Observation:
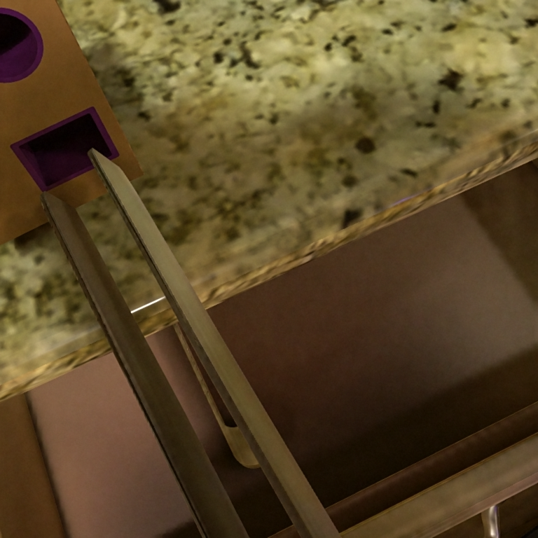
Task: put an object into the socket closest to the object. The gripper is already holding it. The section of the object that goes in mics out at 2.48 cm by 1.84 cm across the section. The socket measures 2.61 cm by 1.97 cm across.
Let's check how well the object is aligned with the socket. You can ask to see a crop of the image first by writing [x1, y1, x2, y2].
[0, 80, 310, 390]
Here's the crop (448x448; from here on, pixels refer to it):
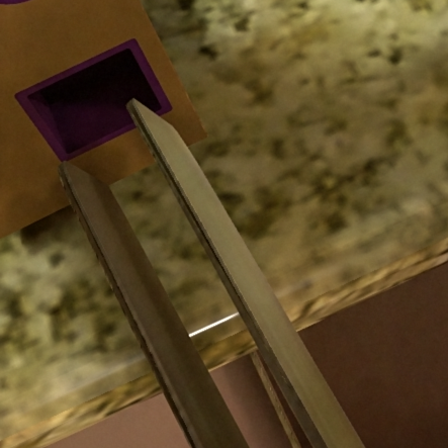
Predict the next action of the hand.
Swing the object's tail end 4 deg to the left and 7 deg nearer to the camera, pivoting on its leading end. Roll it 19 deg clockwise, as seen from its tail end. Shift the object 4.3 mm nearer to the camera. Then guide it straight in.
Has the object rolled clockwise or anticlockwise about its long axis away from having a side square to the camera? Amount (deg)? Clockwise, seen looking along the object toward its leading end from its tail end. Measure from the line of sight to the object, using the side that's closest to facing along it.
23 deg anticlockwise
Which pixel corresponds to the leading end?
[116, 146]
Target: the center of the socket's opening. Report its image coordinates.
[97, 102]
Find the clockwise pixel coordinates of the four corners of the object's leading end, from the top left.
[54, 165], [131, 95], [175, 127], [102, 192]
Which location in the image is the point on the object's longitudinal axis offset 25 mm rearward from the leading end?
[155, 218]
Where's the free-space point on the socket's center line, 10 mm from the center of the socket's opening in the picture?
[107, 125]
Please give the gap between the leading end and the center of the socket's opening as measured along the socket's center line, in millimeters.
12.7
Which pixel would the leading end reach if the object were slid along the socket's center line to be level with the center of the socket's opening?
[103, 116]
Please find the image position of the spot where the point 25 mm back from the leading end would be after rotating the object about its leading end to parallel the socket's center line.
[144, 211]
